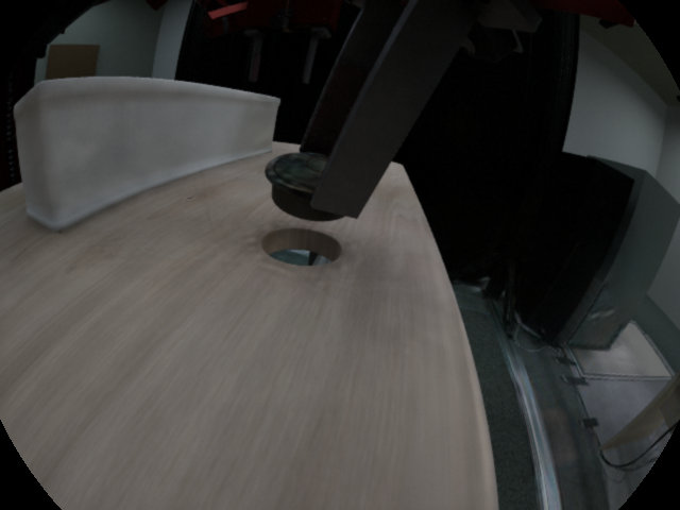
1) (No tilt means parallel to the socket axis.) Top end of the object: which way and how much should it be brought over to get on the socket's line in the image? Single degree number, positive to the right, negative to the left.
-2°

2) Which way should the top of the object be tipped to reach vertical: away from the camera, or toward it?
away

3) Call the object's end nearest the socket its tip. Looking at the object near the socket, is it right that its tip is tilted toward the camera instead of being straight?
No

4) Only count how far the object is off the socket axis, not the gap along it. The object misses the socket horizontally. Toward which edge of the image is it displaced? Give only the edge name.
right

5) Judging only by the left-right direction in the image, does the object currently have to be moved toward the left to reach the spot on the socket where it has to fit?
Yes
